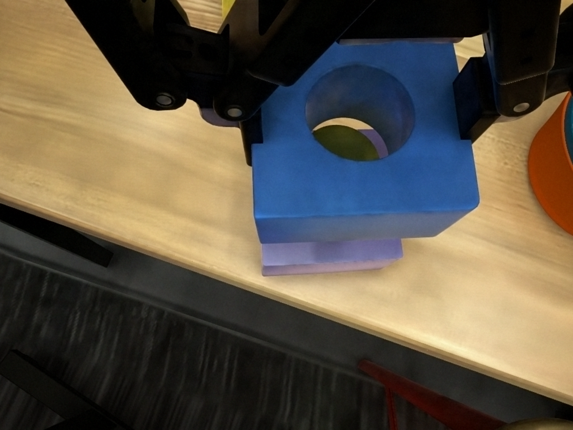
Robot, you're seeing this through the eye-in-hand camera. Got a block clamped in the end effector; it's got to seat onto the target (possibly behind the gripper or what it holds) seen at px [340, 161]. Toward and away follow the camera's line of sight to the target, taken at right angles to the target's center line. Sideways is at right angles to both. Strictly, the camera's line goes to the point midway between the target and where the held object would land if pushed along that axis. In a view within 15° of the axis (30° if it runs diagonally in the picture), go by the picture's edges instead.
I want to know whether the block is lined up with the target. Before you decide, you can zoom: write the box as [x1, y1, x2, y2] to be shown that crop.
[230, 40, 510, 320]
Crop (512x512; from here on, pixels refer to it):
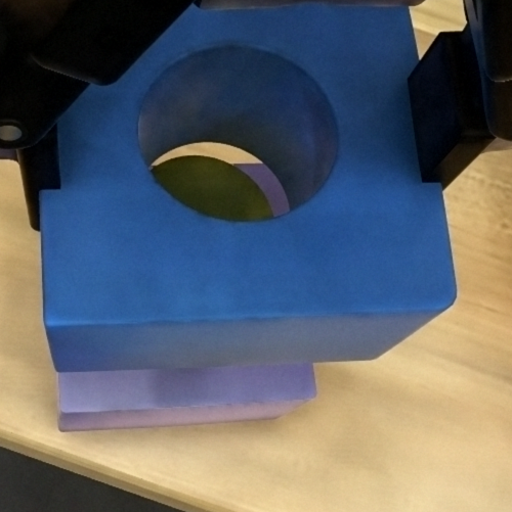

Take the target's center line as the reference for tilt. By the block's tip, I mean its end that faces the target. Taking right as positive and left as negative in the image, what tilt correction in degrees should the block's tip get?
-4°

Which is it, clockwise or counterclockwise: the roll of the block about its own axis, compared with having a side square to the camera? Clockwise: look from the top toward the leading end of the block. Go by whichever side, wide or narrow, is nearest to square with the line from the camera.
Counterclockwise

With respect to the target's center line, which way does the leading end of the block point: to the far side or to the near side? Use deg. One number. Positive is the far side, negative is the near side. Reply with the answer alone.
2

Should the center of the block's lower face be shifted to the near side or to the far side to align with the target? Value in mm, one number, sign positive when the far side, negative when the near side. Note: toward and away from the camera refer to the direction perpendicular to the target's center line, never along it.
1.7

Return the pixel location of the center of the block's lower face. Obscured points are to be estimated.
[208, 213]

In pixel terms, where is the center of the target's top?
[202, 221]

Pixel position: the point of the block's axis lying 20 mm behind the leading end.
[221, 173]

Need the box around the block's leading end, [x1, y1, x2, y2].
[47, 71, 388, 373]

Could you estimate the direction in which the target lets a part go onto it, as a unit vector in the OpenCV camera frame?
[-0.08, 0.28, 0.96]

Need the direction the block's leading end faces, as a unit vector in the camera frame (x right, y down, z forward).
[-0.01, 0.28, 0.96]

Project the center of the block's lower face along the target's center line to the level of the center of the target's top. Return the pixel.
[200, 227]

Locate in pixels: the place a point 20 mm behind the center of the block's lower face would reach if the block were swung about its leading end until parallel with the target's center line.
[228, 173]
